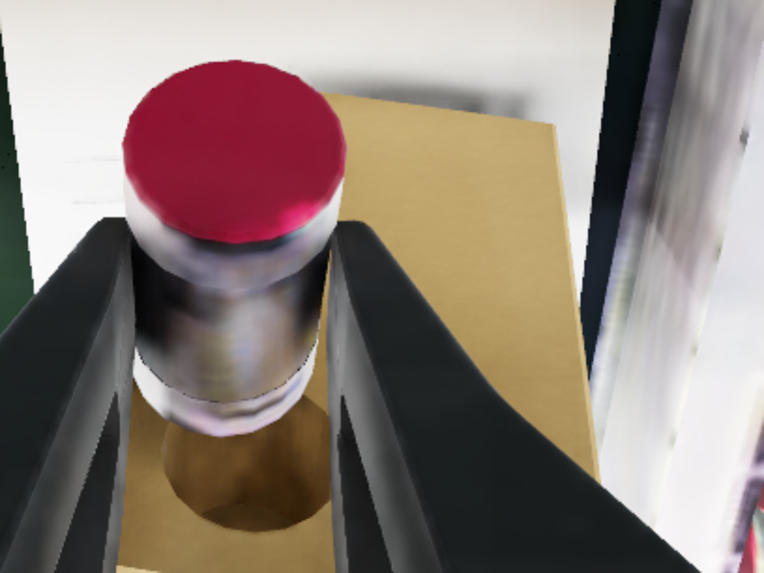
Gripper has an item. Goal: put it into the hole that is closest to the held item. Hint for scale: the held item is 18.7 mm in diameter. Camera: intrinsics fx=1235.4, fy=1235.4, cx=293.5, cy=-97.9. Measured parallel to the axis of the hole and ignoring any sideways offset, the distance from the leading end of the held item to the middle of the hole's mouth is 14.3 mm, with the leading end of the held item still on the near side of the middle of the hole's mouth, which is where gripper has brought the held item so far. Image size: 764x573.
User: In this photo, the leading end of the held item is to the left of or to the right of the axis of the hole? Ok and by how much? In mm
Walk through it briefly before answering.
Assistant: Leading end at (222, 347), hole at (253, 451)
Gap along the axis ≈ 14.3 mm
Pushed straight in, it lands at (214, 447)
Its miss has a component of 38.8 px left
Scale that way ≈ 9.4 px/mm
Offset = 38.8 / 9.4 = 4.1 mm
Answer: Left, 4.1 mm

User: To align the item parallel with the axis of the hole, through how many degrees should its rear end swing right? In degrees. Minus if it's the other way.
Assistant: 0

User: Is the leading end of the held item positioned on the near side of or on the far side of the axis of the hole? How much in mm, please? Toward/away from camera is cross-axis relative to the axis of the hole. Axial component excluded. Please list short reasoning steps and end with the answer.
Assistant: Leading end at (222, 347), hole at (253, 451)
Gap along the axis ≈ 14.3 mm
Pushed straight in, it lands at (214, 447)
Its miss has a component of 0.3 px to the far side
Scale that way ≈ 7.78 px/mm
Offset = 0.3 / 7.78 = 0.0 mm
Answer: 0.0 mm

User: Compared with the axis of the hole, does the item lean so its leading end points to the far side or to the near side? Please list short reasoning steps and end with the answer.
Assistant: If it were straight, the item would be seen about 45° from end-on
It's seen about 29° from end-on
Its rear end leans 45 - 29 = 16° to the near side, so its leading end points to the far side
Answer: Far side
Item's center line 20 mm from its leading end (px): (229, 235)
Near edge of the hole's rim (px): (247, 532)
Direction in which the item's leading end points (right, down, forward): [-0.07, 0.75, 0.66]
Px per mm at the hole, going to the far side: 7.8
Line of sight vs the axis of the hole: 41°
